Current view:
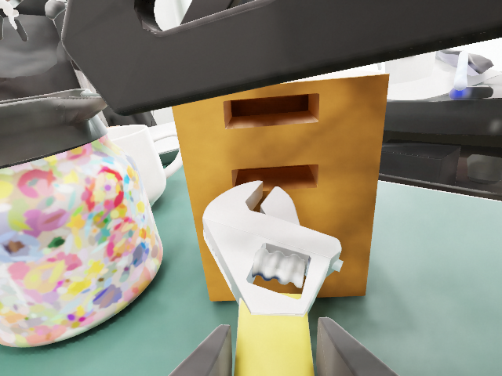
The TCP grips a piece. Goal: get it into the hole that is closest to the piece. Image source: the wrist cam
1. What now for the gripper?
Tilt the piece's back end 13° toward the camera, pivoting on its leading end. Turn it 6° counterclockwise, as seen from its back end. Move the piece 8.9 mm right and 2.7 mm toward the camera. Then guide it straight in.
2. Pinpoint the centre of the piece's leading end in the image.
[256, 188]
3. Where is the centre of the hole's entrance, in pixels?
[274, 178]
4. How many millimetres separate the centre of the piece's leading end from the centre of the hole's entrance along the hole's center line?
4.7 mm
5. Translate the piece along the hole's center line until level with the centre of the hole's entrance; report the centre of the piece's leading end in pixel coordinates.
[256, 184]
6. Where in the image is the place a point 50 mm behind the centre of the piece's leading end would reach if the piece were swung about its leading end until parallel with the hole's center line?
[253, 255]
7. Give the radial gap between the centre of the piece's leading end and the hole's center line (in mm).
9.2 mm
